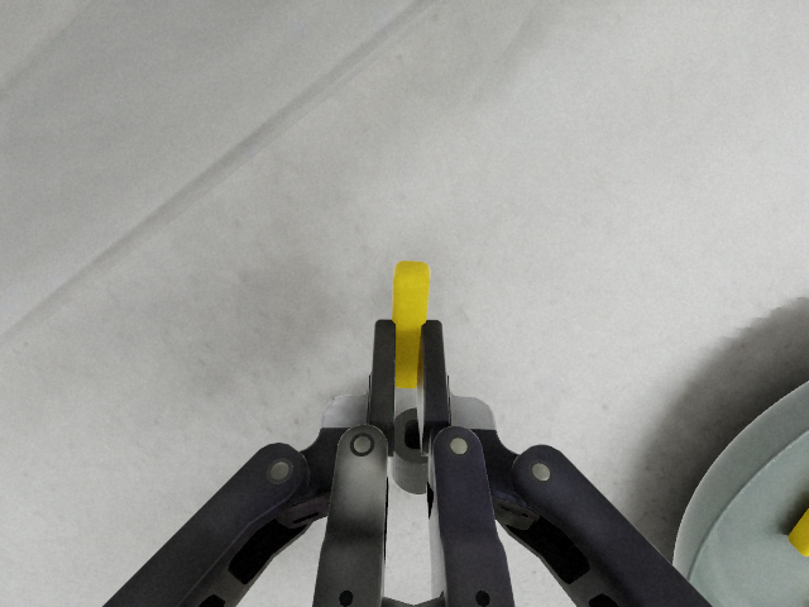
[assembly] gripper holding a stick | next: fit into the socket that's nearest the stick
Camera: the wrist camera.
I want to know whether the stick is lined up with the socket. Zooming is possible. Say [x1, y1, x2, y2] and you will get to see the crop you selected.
[290, 280, 490, 480]
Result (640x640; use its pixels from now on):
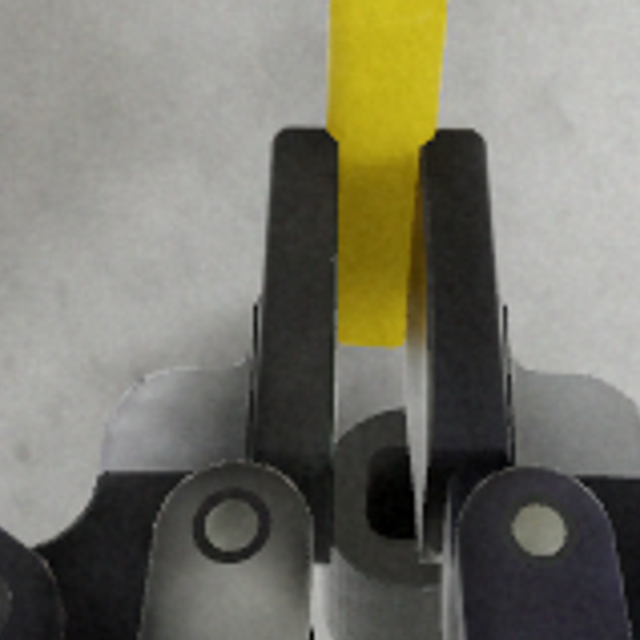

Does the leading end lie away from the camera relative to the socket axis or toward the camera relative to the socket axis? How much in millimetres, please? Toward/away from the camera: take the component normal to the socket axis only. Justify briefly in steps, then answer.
Leading end at (370, 318), socket at (417, 491)
Gap along the axis ≈ 28.6 mm
Pushed straight in, it lands at (367, 451)
Its miss has a component of 37.2 px away from the camera
Scale that way ≈ 6.73 px/mm
Offset = 37.2 / 6.73 = 5.5 mm
=> away, 5.5 mm

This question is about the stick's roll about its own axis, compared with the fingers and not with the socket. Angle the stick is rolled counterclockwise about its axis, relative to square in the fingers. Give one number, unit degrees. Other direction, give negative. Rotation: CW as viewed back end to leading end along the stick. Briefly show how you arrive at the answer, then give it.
Across its leading end, its midline runs from (327, 315) to (413, 321)
Square in the fingers, that would run from (327, 317) to (413, 318)
So it's rolled about 4° clockwise
=> -4
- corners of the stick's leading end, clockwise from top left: (331, 280), (414, 286), (411, 357), (324, 351)
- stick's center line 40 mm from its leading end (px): (385, 67)
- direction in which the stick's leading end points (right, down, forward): [-0.03, 0.74, 0.67]
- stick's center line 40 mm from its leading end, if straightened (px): (376, 63)
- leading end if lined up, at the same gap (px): (426, 359)
